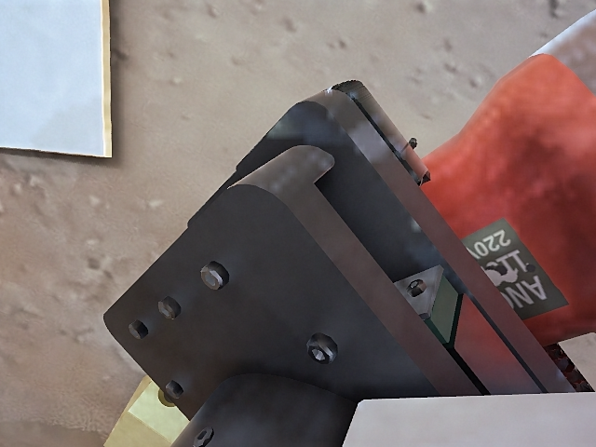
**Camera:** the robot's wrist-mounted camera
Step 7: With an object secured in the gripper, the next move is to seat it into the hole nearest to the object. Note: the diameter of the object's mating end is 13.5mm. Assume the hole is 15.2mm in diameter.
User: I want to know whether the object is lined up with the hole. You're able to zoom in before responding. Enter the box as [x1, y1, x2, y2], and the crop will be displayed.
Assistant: [110, 340, 210, 440]
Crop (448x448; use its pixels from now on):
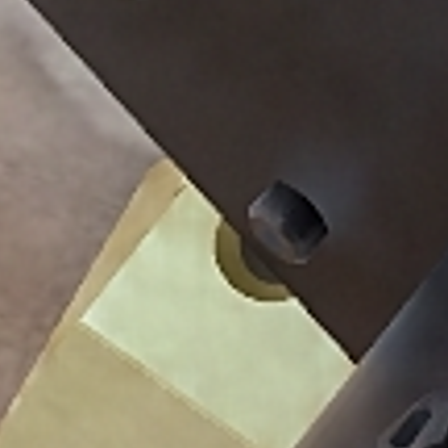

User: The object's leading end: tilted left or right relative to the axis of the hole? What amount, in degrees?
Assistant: left, 13°

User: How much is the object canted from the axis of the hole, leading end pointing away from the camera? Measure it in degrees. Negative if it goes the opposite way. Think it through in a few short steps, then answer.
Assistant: Leading end at (278, 238)
10 mm back along its center line: (313, 220)
If it were straight, that would be at (309, 196)
The difference has a component of 14.2 px toward the camera
At about 6.85 px/mm, that's 14.2 / 6.85 = 2.1 mm
Its tail end leans asin(2.1 / 10) = 12° that way, so its leading end points away from the camera
So: 12

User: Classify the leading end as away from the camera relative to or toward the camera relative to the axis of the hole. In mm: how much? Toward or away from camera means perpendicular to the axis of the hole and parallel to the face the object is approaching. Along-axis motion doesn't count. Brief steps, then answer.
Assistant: Leading end at (278, 238), hole at (269, 247)
Gap along the axis ≈ 1.9 mm
Pushed straight in, it lands at (272, 246)
Its miss has a component of 2.0 px away from the camera
Scale that way ≈ 6.92 px/mm
Offset = 2.0 / 6.92 = 0.3 mm
So: away, 0.3 mm

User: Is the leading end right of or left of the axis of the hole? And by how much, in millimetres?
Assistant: right, 0.3 mm
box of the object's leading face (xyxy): [235, 191, 318, 287]
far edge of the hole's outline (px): (299, 206)
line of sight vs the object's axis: 28°
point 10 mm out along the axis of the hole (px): (300, 205)
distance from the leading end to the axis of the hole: 0.4 mm
